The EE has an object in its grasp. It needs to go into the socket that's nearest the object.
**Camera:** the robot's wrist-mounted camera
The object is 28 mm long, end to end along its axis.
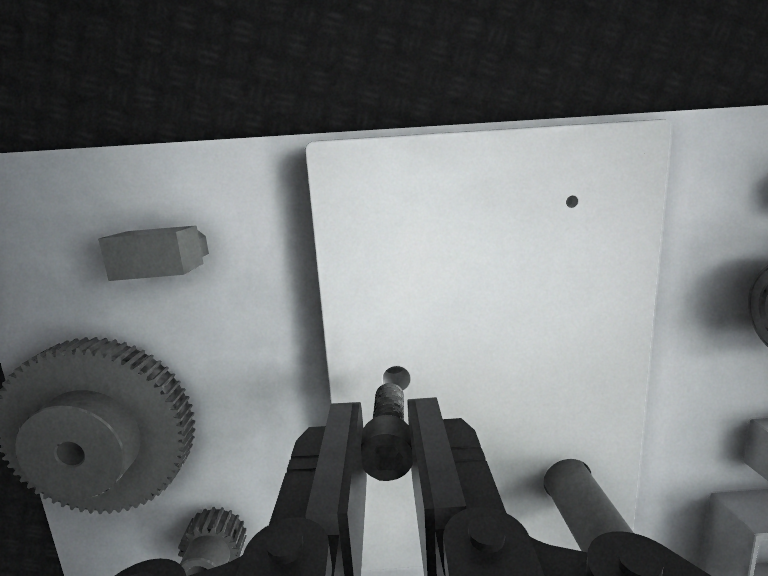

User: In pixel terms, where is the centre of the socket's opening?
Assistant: (396, 379)
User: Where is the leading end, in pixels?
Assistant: (389, 395)
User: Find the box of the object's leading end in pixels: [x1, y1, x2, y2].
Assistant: [375, 382, 403, 407]
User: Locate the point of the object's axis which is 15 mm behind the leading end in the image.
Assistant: (387, 425)
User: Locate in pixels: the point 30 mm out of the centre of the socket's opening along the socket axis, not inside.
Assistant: (403, 431)
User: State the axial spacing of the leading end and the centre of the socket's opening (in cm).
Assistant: 1.9
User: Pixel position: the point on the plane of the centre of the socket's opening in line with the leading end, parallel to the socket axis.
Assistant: (386, 367)
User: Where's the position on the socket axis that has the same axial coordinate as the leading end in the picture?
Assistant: (400, 408)
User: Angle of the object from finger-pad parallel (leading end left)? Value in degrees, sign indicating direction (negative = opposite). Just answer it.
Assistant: -2.9
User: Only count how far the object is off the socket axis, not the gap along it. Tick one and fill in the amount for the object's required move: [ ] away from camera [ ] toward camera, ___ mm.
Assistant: Away from camera, 4 mm
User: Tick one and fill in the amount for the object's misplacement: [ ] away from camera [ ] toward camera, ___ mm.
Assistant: Toward camera, 4 mm
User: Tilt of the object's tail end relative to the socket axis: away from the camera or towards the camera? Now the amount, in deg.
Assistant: 0.8° away
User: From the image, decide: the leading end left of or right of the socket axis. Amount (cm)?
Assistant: 0.3 cm left
